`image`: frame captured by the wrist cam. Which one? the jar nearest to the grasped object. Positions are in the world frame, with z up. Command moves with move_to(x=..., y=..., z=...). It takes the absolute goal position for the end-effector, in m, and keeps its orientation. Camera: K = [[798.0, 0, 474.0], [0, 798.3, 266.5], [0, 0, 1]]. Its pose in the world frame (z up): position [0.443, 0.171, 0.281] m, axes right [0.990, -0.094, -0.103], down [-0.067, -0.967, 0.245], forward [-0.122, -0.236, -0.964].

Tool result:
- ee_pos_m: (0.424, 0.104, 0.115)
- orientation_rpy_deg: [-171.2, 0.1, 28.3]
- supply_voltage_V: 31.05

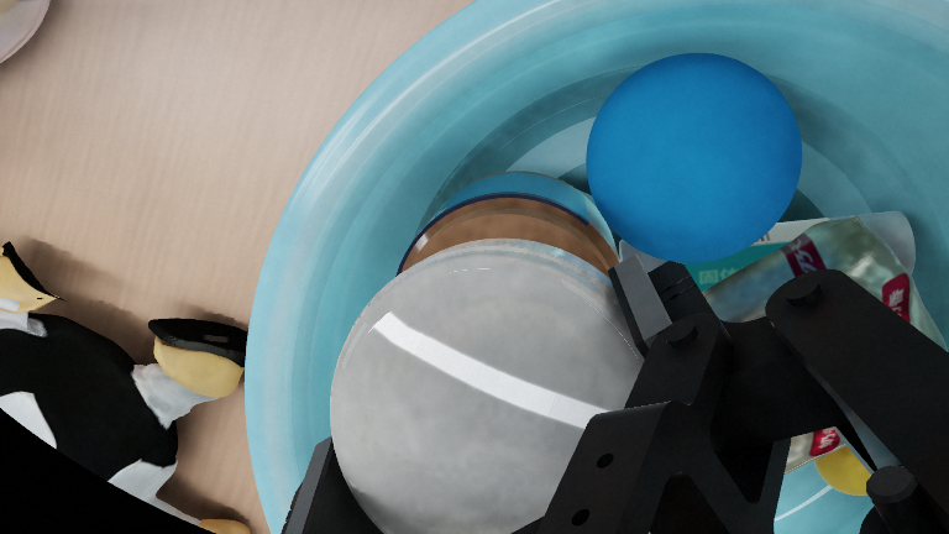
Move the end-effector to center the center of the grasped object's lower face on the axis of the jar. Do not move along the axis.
move_to(x=0.422, y=0.107, z=0.115)
